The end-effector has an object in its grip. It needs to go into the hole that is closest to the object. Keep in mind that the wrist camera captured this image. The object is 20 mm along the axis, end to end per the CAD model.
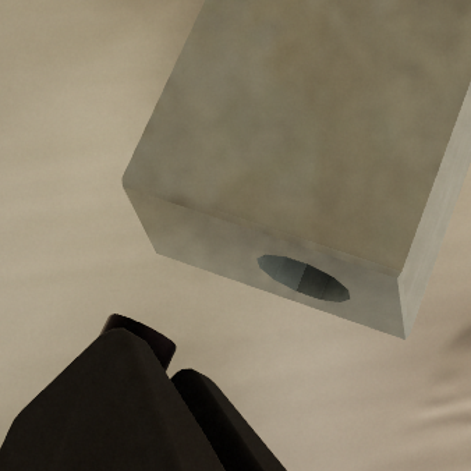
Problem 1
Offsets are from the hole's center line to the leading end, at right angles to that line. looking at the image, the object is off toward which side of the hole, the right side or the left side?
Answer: the left side
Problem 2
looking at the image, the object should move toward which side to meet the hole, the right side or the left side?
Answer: the right side
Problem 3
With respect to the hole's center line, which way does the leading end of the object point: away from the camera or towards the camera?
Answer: Towards
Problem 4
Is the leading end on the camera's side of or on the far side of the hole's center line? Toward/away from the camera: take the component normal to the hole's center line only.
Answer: Far side
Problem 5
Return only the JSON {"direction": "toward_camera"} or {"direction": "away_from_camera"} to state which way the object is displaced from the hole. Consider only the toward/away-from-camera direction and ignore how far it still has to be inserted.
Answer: {"direction": "away_from_camera"}
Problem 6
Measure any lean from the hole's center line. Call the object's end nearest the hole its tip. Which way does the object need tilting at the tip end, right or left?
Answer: Left
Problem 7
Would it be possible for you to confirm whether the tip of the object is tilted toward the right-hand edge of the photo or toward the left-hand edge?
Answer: It is tilted toward the right-hand edge.
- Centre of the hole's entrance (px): (303, 278)
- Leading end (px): (143, 330)
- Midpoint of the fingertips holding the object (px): (114, 396)
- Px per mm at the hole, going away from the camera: 3.4
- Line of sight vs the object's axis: 81.8°
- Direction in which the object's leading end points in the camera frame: [0.42, -0.83, 0.36]
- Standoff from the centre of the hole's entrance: 8.2 mm
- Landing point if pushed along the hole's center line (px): (180, 246)
